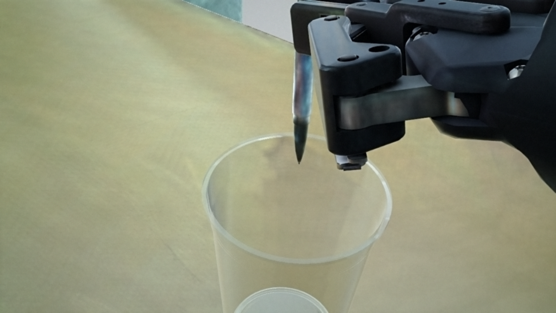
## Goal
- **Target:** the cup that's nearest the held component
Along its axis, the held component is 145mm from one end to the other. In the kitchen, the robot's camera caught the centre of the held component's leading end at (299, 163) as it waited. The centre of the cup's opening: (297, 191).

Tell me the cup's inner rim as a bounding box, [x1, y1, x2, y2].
[208, 135, 385, 258]
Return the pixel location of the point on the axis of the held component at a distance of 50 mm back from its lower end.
(304, 75)
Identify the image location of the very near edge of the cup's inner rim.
(290, 259)
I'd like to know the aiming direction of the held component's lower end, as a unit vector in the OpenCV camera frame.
[-0.03, 0.79, 0.61]
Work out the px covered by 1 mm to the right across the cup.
2.1
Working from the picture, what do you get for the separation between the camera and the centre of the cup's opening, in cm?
32.0 cm
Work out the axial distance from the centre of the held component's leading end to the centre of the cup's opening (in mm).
4.2 mm
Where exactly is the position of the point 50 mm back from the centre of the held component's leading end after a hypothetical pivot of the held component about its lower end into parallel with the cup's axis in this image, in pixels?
(307, 78)
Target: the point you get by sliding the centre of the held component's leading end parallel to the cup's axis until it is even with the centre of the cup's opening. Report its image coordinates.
(298, 170)
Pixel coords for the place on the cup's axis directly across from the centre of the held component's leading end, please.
(297, 184)
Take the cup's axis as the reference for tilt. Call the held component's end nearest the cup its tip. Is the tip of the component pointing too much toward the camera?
Yes
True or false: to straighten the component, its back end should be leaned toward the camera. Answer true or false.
true
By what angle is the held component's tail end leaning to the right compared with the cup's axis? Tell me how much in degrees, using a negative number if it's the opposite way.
-2
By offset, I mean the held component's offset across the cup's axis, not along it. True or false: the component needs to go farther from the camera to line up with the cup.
False
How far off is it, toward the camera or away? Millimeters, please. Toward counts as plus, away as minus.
-15.3 mm
